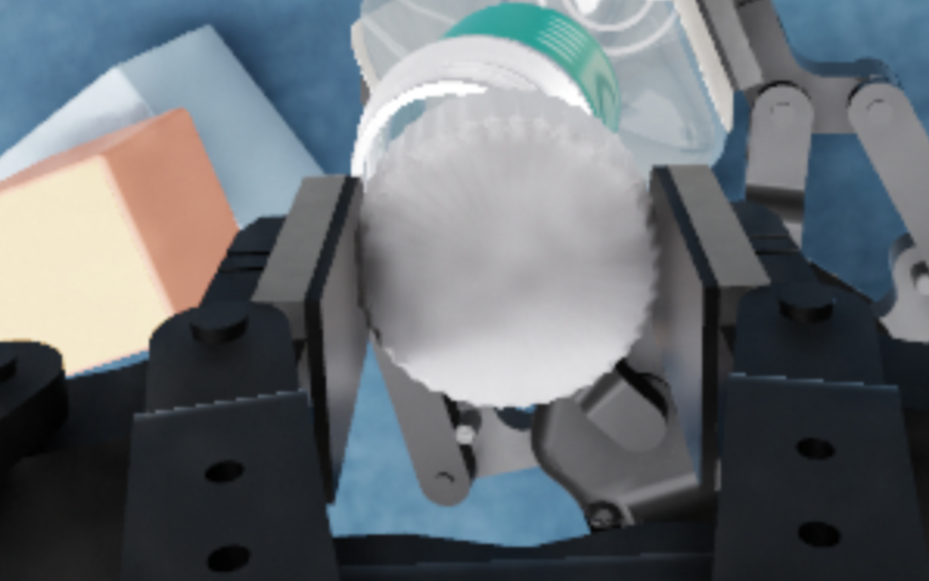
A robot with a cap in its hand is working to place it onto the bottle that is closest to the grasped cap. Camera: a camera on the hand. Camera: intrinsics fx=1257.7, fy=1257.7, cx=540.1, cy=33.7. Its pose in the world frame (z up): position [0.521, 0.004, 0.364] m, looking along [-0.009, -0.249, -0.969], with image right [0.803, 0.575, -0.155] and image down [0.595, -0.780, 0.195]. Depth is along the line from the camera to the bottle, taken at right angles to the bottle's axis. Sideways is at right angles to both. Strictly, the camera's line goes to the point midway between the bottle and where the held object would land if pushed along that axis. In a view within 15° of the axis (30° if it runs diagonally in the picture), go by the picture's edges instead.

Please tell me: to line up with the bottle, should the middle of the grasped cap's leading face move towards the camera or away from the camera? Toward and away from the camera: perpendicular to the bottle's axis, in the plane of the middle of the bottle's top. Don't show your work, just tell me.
away
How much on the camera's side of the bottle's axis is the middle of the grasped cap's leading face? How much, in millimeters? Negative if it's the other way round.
+5.3
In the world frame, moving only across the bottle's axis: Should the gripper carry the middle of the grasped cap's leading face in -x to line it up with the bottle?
yes
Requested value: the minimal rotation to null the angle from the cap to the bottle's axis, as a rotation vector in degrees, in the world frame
[6, -9, 0]
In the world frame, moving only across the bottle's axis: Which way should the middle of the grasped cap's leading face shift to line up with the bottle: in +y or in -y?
-y
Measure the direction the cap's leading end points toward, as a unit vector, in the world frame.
[-0.16, -0.10, -0.98]
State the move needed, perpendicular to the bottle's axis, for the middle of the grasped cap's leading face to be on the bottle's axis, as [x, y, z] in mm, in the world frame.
[-7.9, -6.0, 0.0]
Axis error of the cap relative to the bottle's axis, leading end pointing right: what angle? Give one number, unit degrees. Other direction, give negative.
-10
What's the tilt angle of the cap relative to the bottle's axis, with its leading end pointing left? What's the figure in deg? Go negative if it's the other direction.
+10
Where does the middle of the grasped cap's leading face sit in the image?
[507, 226]
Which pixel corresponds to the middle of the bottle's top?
[455, 188]
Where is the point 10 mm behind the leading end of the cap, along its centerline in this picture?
[507, 256]
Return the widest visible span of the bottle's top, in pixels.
217 px
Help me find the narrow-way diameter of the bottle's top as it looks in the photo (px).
202 px
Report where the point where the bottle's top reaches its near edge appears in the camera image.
[510, 99]
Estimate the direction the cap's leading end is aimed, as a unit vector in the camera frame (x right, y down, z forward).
[-0.03, -0.20, 0.98]
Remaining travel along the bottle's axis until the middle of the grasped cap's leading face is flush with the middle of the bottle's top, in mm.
14.6 mm
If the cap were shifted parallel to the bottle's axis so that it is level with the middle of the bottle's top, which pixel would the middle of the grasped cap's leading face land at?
[526, 190]
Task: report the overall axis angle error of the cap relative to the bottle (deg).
11°
